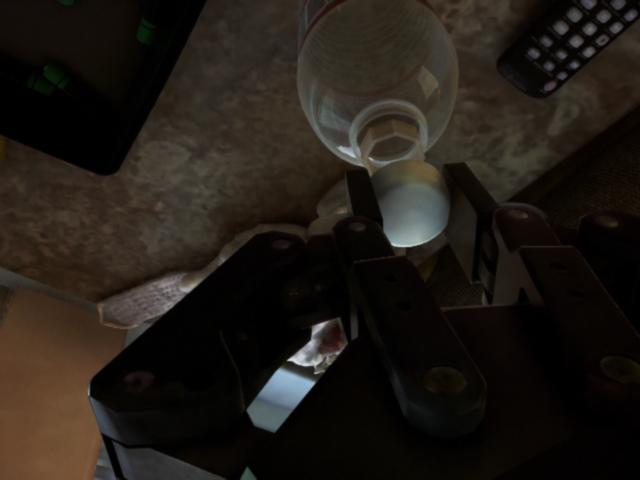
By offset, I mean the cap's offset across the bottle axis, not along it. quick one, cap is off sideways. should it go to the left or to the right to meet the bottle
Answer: to the left
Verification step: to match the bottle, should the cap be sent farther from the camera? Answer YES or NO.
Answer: NO
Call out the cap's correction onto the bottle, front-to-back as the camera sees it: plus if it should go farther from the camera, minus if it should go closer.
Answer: -1.6 mm
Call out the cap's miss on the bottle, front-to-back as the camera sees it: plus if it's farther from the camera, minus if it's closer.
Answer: +1.6 mm
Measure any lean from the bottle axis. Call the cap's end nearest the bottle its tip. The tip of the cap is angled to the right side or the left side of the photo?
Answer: It is angled to the left side.
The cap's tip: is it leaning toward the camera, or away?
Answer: away
